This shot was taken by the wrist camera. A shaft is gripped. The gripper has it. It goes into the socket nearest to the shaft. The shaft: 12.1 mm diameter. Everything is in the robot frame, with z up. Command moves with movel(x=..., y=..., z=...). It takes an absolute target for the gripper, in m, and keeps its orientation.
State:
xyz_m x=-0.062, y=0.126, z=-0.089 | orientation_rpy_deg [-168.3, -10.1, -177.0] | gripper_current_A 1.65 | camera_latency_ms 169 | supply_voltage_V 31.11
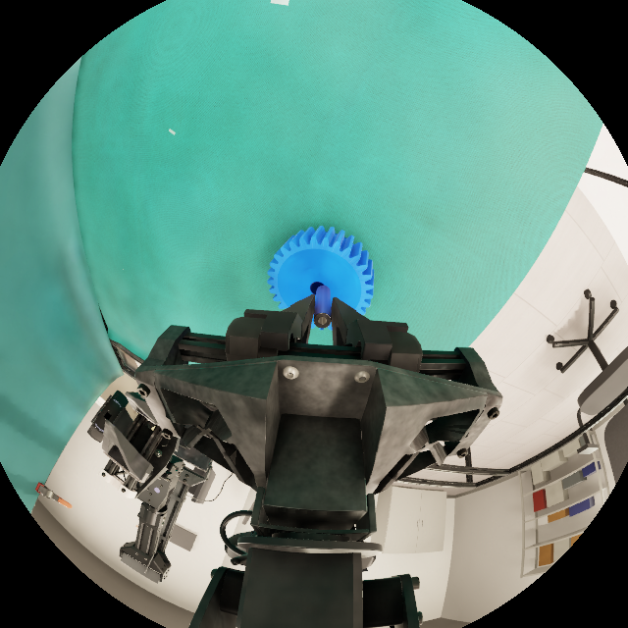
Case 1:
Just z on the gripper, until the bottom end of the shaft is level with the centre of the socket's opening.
movel(x=-0.062, y=0.126, z=-0.092)

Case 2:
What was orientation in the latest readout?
[-168.3, -10.1, -177.0]
